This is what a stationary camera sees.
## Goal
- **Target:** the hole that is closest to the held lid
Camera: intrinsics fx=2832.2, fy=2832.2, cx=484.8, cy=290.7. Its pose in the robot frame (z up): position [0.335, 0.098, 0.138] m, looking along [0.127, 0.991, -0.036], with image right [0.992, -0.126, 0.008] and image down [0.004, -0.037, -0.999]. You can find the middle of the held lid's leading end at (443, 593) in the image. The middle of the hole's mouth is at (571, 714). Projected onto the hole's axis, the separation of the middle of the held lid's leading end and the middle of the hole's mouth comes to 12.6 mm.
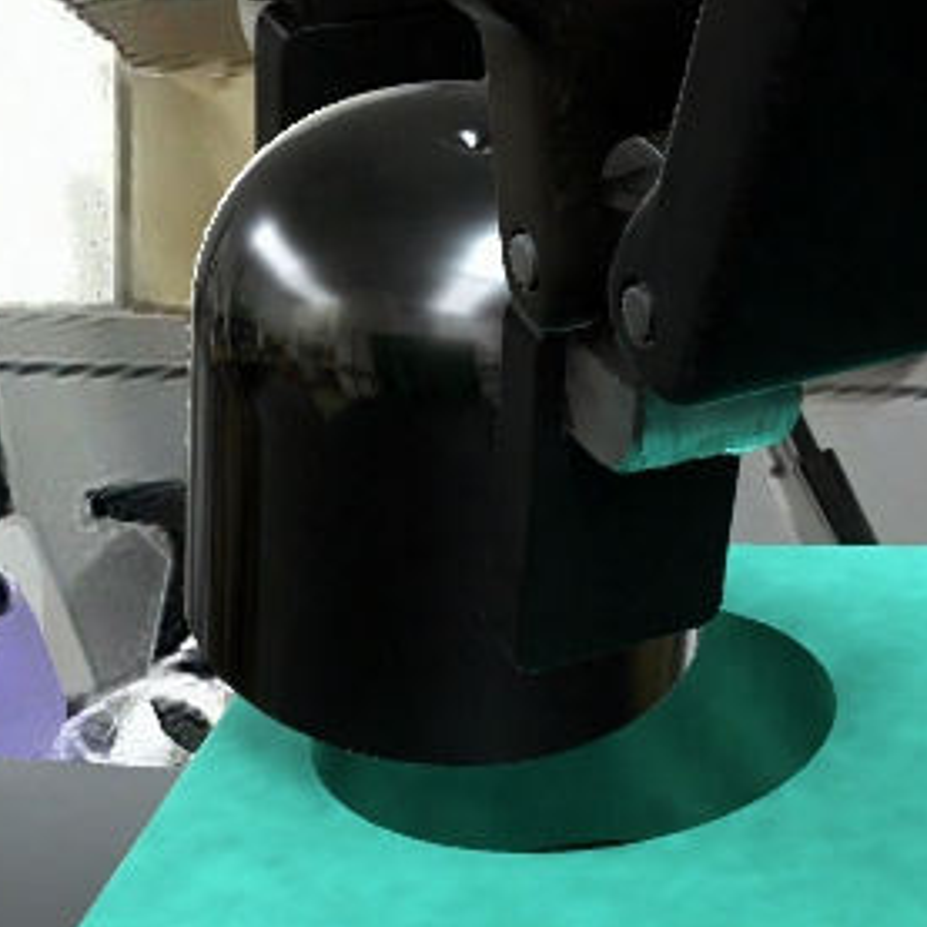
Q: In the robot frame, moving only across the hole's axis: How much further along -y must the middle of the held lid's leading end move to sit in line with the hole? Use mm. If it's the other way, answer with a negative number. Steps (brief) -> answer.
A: Move right ≈ 11.5 mm, along [0.99, -0.11, 0.12]
Move to the far side ≈ -5.5 mm, along [0.07, 0.95, 0.29]
y: 11.5 × -0.11 + -5.5 × 0.95 = -6.5 mm
Final answer: 6.5
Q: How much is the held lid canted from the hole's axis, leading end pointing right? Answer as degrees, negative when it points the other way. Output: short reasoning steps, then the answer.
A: Leading end at (443, 593)
50 mm back along its center line: (473, 167)
If it were straight, that would be at (386, 123)
The difference has a component of 82.0 px right
At about 10.6 px/mm, that's 82.0 / 10.6 = 7.7 mm
Its back end leans asin(7.7 / 50) = 9° that way, so its leading end points left
Final answer: -9
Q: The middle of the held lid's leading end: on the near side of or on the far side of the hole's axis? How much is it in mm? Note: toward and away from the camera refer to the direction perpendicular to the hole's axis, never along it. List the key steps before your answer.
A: Leading end at (443, 593), hole at (571, 714)
Gap along the axis ≈ 12.6 mm
Pushed straight in, it lands at (457, 703)
Its miss has a component of 24.9 px to the far side
Scale that way ≈ 4.57 px/mm
Offset = 24.9 / 4.57 = 5.4 mm
Final answer: 5.4 mm to the far side
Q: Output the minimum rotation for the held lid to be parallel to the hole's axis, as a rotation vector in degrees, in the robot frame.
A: [-14, -7, -4]
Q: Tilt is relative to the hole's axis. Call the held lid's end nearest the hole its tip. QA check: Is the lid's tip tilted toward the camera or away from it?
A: The tip is tilted 13° away from the camera.
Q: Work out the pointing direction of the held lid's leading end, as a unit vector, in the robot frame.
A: [0.01, 0.50, -0.86]
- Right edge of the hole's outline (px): (833, 684)
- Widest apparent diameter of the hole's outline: 526 px
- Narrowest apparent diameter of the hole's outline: 250 px
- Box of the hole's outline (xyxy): [310, 598, 834, 852]
